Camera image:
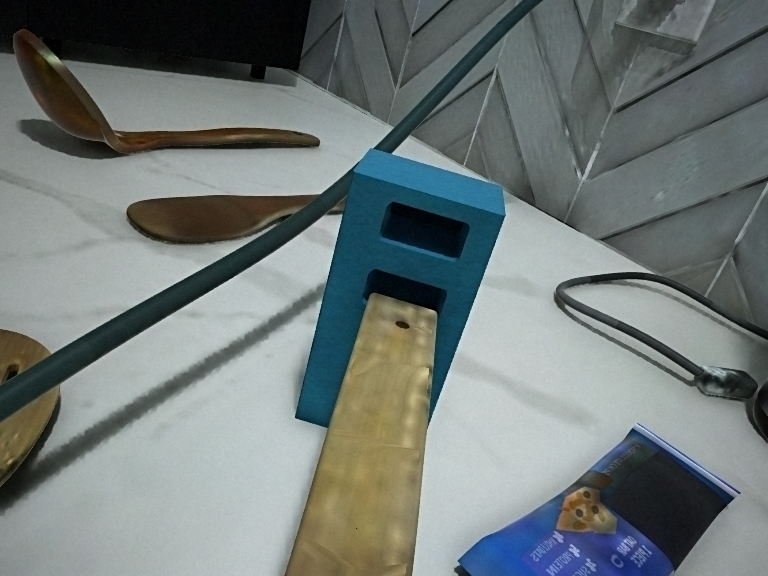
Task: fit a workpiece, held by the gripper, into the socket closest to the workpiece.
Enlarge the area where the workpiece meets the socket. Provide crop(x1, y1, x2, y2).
crop(280, 210, 540, 470)
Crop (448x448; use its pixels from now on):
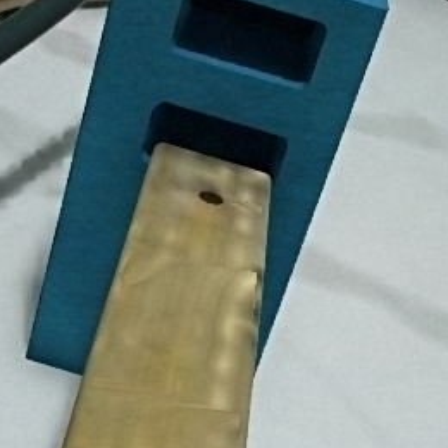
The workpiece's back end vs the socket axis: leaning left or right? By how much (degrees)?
0.9 degrees right
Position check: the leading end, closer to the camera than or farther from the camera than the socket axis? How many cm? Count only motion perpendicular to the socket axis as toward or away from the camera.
0.22 cm farther
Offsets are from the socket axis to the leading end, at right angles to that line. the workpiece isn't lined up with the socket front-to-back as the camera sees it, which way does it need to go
forward, toward the camera
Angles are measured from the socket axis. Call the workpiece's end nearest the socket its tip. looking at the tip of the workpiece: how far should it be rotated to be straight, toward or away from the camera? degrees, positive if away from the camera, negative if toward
-1.6°
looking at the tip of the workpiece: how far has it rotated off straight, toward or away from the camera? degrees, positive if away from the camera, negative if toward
+1.6°
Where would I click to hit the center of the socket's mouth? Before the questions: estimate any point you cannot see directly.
[213, 150]
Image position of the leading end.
[208, 175]
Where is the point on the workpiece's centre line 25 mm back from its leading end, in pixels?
[195, 235]
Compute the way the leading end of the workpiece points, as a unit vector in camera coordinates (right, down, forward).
[0.12, -0.40, 0.91]
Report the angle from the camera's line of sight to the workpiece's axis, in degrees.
26.2
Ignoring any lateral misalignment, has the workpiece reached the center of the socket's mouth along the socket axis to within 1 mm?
No
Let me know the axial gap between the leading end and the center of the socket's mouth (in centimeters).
0.73
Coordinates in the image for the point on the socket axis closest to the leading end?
[209, 165]
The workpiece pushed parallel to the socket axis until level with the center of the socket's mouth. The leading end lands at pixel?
[212, 159]
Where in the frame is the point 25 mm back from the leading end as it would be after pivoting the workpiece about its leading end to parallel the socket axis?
[192, 237]
